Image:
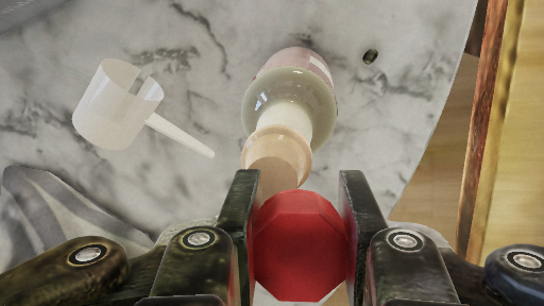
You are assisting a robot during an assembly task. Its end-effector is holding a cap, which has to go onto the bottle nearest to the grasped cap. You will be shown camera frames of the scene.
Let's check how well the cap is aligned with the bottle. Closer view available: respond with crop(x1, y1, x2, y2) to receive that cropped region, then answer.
crop(200, 100, 400, 300)
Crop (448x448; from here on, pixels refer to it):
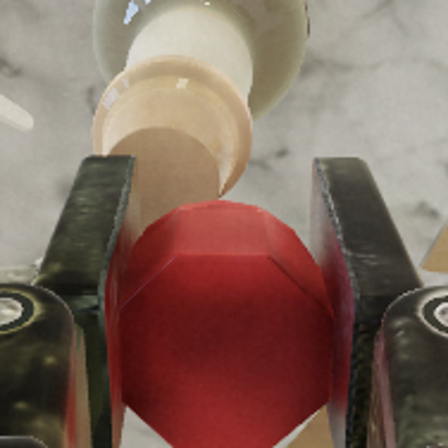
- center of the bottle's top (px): (160, 183)
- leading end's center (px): (219, 294)
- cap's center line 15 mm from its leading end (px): (221, 359)
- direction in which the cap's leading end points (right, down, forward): [0.04, -0.27, 0.96]
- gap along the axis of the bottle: 0.028 m
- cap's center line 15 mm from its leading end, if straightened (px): (213, 368)
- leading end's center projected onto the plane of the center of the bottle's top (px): (227, 197)
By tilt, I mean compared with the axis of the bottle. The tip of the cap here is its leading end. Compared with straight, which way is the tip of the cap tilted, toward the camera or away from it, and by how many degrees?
Away from the camera, 5°
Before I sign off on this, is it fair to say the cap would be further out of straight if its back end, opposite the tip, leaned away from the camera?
No
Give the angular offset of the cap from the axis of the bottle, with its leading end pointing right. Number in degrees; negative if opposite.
-3
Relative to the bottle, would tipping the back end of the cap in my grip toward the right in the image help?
No
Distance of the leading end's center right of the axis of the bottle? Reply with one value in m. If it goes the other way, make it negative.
0.010
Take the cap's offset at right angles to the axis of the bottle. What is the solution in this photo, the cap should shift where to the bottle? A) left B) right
A
